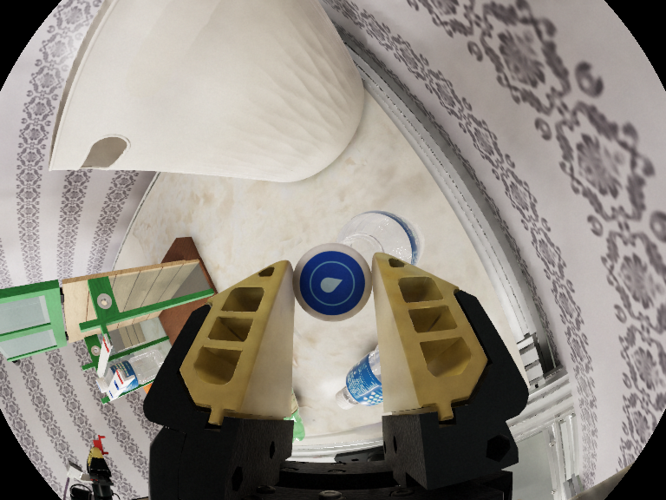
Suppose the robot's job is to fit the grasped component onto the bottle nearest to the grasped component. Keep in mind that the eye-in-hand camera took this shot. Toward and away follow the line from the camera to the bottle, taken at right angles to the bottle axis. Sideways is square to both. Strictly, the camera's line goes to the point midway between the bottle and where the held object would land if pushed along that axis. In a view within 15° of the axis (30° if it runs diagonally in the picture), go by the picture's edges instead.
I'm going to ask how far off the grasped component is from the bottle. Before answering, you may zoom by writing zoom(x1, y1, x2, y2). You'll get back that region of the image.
zoom(280, 210, 410, 340)
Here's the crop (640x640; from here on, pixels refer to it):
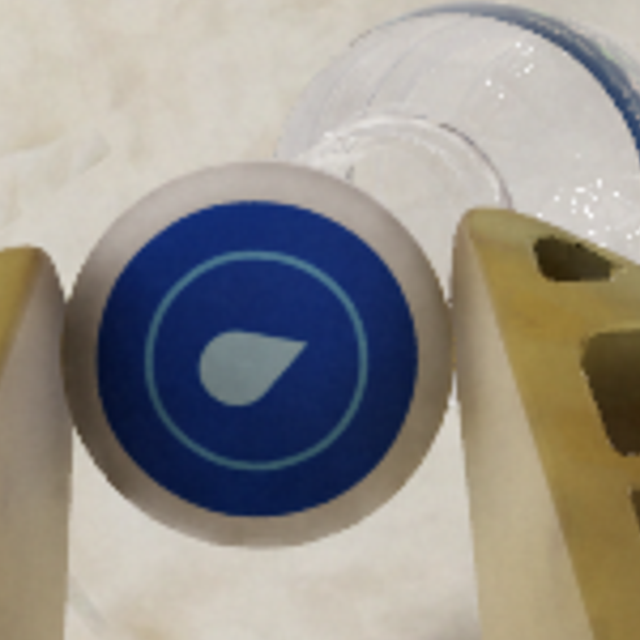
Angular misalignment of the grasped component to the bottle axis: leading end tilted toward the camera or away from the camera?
Away
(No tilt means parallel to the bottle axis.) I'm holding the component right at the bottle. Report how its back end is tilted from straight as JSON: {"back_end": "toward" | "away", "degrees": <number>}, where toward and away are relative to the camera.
{"back_end": "toward", "degrees": 21.9}
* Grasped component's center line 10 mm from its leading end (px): [258, 352]
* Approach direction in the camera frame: [0.40, -0.09, 0.91]
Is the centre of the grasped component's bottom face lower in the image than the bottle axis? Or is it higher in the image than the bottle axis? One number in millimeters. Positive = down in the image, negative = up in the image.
4
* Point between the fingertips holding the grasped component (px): [255, 262]
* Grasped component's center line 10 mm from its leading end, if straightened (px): [211, 360]
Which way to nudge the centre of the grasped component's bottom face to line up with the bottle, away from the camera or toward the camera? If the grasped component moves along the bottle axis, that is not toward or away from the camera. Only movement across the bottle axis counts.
Away
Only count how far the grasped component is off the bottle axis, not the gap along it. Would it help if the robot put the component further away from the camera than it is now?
Yes
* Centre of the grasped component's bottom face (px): [262, 336]
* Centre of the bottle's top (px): [355, 252]
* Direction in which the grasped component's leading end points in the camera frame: [0.03, -0.01, 1.00]
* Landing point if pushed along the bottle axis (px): [392, 273]
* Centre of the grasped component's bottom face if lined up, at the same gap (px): [216, 307]
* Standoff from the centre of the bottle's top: 37 mm
